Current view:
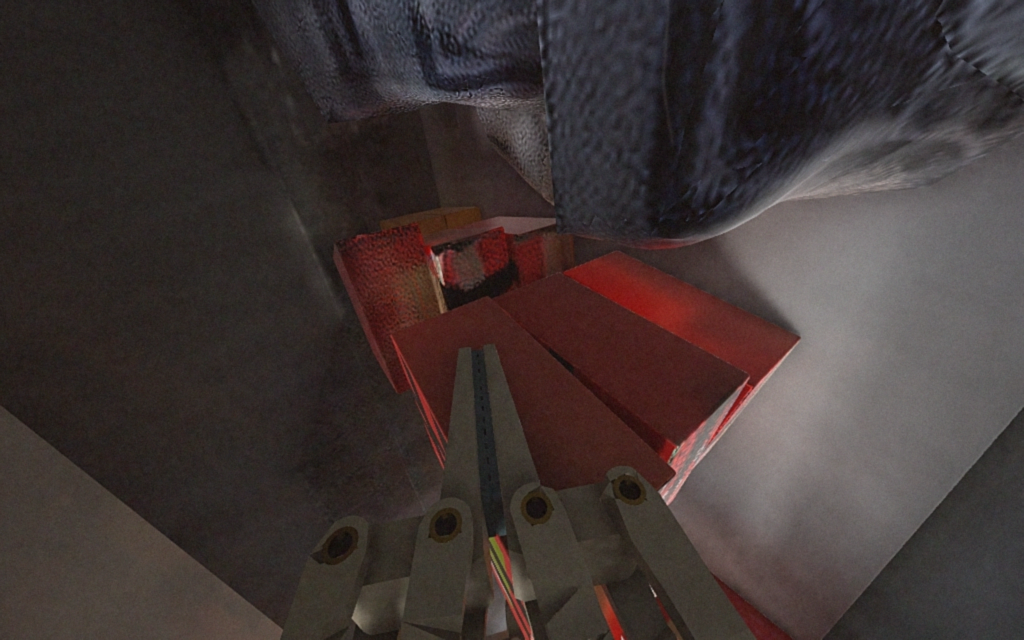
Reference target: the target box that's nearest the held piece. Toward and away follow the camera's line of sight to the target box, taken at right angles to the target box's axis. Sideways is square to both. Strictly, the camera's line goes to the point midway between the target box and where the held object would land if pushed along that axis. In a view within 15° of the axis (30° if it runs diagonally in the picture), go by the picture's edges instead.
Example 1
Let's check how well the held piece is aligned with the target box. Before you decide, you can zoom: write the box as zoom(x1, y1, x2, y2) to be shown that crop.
zoom(400, 130, 910, 640)
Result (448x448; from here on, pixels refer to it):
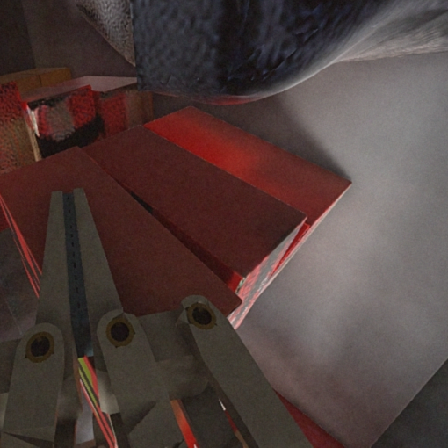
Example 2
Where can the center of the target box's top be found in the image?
[133, 261]
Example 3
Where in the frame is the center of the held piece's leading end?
[131, 263]
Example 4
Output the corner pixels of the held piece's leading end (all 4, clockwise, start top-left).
[77, 144], [244, 300], [187, 385], [87, 249]
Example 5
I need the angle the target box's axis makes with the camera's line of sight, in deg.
66
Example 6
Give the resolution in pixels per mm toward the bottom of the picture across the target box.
1.6
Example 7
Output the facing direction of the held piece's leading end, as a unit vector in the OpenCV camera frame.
[0.84, -0.37, 0.41]
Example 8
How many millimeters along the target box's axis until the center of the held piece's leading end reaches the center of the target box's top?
4.7 mm
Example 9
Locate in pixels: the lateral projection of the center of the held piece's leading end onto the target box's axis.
[128, 265]
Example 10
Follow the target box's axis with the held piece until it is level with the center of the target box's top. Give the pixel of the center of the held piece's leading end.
[137, 259]
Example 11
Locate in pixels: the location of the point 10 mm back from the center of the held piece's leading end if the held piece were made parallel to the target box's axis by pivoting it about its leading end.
[119, 272]
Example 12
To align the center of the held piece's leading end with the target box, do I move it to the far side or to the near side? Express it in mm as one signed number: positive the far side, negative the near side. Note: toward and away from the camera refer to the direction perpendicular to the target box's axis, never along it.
5.9
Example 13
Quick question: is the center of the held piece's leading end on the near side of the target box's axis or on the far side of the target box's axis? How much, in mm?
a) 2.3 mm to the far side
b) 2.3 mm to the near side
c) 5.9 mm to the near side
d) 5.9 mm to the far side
c
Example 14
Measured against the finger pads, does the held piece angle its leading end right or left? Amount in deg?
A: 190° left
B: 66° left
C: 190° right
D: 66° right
D
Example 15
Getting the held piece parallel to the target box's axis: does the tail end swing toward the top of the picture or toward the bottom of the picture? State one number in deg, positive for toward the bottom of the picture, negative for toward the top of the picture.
2
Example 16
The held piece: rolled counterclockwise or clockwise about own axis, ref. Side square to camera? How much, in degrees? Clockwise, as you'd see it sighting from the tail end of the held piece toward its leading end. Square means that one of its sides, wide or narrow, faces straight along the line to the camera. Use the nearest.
24° counterclockwise
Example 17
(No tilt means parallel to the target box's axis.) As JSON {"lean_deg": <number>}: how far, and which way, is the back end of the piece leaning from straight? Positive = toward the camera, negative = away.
{"lean_deg": -3}
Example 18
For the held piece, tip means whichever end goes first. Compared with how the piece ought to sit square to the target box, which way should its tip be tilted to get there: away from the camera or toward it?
Away from the camera
